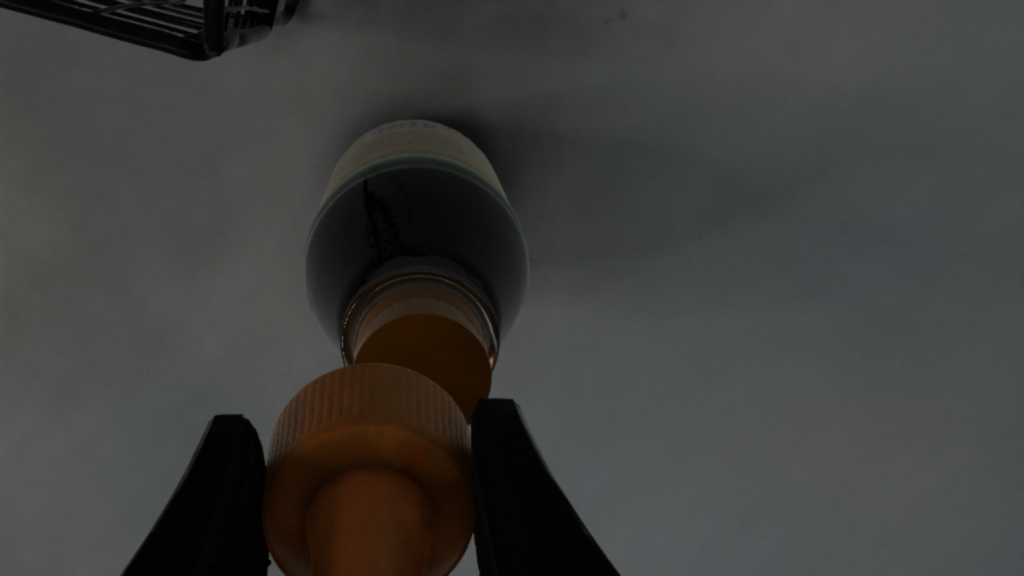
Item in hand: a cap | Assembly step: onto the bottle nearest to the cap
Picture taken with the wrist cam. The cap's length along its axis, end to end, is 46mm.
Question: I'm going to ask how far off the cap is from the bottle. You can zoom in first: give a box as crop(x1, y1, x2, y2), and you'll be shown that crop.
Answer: crop(170, 106, 640, 576)
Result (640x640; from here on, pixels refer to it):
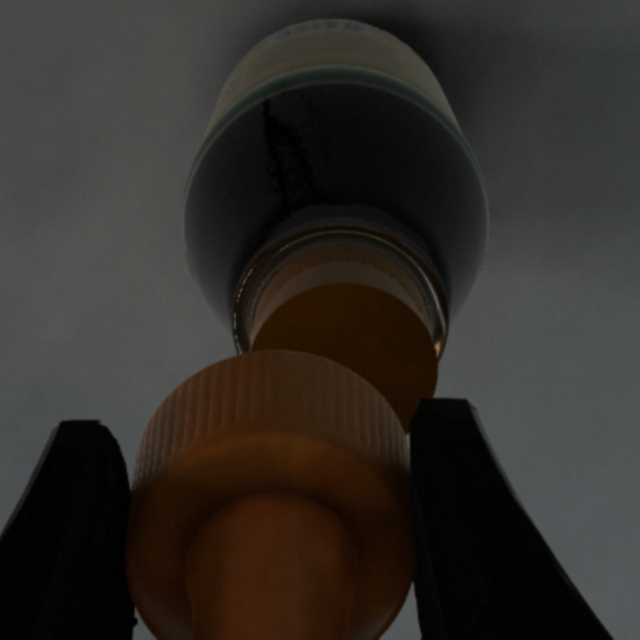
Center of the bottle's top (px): [343, 372]
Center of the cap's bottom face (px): [275, 473]
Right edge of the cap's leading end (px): [410, 472]
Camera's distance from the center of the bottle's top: 17.5 cm
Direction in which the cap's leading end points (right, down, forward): [-0.12, -0.30, 0.95]
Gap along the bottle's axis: 23.6 mm
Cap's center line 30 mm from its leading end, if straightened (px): [264, 621]
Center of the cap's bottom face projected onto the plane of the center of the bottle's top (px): [281, 391]

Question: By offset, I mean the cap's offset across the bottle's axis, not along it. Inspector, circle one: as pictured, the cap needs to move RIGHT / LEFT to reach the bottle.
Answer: Right

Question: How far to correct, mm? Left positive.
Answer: -8.2 mm

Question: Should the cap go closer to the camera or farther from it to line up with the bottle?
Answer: Closer

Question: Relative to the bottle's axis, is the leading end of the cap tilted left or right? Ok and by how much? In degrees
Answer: Left, 1°

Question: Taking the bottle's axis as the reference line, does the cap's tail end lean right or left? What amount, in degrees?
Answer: Right, 1°
